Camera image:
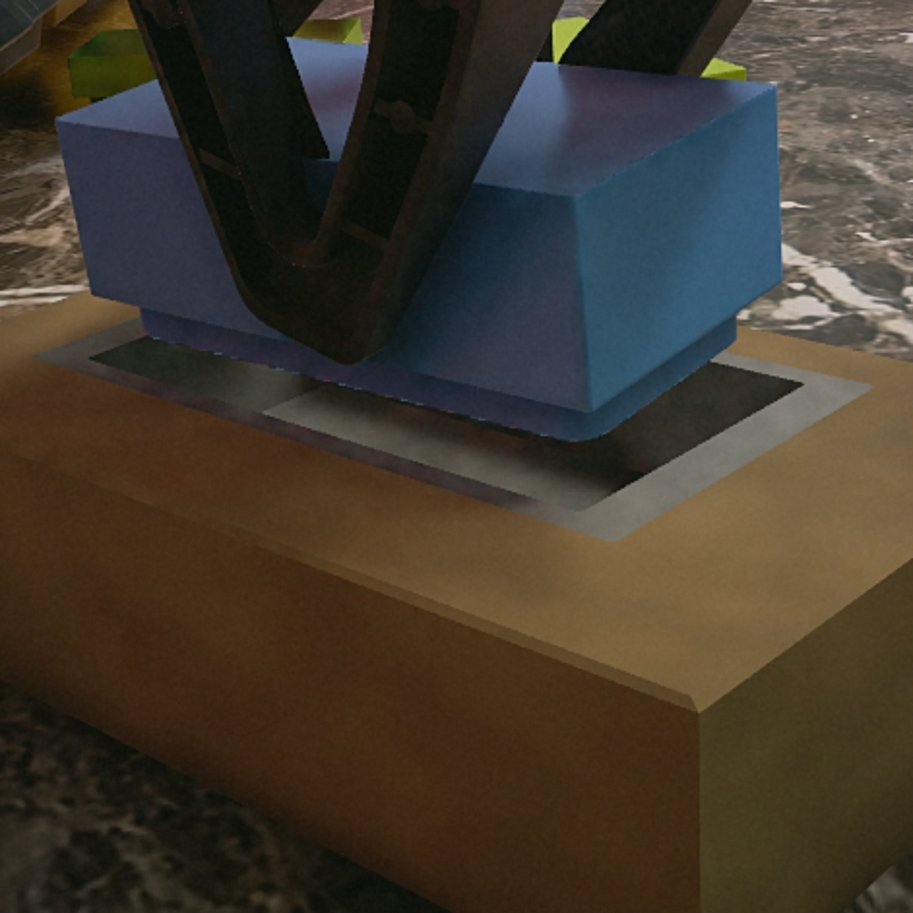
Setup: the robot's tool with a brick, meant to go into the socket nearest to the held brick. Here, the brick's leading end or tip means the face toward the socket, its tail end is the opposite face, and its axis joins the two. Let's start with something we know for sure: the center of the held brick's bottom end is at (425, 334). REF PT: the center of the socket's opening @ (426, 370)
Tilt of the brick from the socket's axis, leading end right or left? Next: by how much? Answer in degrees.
Right, 3°

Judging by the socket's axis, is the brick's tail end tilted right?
No

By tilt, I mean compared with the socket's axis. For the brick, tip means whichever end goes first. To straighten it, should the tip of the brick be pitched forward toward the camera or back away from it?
The tip should be pitched forward toward the camera.

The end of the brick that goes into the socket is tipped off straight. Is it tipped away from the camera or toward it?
away

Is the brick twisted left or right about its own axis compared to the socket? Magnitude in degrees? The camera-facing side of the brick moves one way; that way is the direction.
Right, 3°
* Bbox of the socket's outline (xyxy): [85, 270, 807, 512]
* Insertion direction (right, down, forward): [0.07, 0.92, 0.40]
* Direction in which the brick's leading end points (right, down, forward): [0.12, 0.89, 0.44]
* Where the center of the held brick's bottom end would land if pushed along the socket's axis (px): (427, 369)
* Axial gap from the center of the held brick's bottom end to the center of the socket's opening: 3.7 mm
